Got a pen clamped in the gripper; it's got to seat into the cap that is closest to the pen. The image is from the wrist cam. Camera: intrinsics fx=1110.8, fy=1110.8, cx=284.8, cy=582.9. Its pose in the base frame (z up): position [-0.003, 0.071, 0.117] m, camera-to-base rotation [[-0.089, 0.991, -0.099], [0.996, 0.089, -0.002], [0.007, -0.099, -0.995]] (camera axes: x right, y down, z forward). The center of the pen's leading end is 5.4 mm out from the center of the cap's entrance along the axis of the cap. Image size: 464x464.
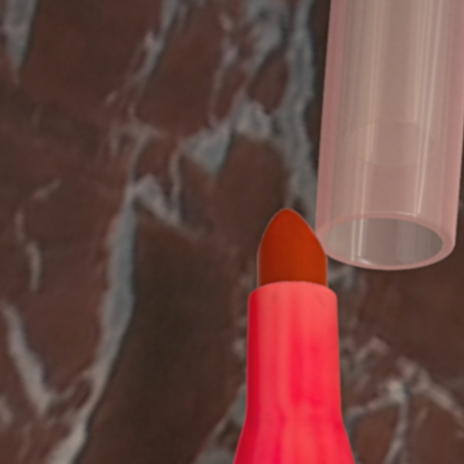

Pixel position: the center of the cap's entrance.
[383, 243]
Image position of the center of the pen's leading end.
[291, 219]
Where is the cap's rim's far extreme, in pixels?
[380, 264]
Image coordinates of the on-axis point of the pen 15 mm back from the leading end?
[293, 387]
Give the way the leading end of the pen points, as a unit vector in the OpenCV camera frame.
[-0.01, -0.99, 0.11]
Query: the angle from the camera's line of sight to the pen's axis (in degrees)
66
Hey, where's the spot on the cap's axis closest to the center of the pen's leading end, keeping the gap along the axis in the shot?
[380, 294]
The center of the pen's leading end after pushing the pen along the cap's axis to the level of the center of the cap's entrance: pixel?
[296, 160]
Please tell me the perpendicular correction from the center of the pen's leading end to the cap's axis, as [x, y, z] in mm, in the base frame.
[-0.1, 9.2, -16.2]
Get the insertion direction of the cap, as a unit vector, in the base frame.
[-1.00, -0.01, 0.00]
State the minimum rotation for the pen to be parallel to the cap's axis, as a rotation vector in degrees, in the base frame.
[0, 1, -5]
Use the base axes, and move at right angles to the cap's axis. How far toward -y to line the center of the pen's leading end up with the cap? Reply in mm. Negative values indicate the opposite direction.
-9.2
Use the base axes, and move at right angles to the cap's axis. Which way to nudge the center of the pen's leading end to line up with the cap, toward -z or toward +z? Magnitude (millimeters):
16.2 mm -z
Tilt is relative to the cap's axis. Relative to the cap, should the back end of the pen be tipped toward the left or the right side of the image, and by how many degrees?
Toward the left side, 5 degrees
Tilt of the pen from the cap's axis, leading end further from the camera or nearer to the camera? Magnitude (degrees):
0°
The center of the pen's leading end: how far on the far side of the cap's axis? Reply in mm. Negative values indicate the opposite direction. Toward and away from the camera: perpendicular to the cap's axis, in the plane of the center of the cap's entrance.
-16.4
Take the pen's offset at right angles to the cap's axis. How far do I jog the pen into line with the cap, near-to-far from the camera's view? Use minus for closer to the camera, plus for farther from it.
+16.4 mm
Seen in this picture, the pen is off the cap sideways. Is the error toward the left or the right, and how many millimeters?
Toward the left, 8.8 mm
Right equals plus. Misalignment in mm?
-8.8 mm
